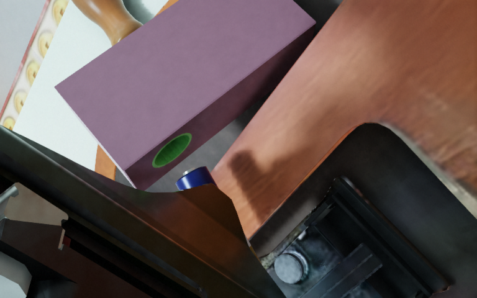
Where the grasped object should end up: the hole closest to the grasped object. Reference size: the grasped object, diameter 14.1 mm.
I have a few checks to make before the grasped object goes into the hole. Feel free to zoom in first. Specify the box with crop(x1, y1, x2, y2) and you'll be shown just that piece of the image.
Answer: crop(140, 100, 240, 200)
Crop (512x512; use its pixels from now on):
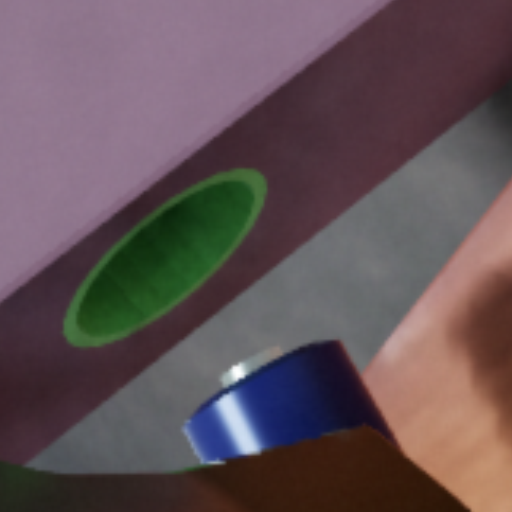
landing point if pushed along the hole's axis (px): (187,291)
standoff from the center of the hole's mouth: 8 mm
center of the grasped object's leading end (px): (249,362)
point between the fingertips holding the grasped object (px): (246,487)
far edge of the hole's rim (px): (191,287)
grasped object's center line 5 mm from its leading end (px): (280,417)
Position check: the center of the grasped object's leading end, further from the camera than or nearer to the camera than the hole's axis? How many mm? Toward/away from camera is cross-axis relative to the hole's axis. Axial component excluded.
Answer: 9 mm further
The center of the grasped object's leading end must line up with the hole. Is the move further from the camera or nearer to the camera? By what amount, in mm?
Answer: 9 mm nearer
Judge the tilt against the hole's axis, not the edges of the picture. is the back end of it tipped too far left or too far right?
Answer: left
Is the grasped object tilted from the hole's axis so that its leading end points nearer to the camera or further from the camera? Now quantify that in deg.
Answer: 11 degrees nearer
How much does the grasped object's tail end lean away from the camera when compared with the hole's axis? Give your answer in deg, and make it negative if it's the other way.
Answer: 11
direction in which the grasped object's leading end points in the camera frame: [-0.50, -0.86, 0.09]
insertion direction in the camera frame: [-0.66, -0.71, 0.26]
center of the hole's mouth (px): (166,259)
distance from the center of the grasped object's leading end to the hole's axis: 9 mm
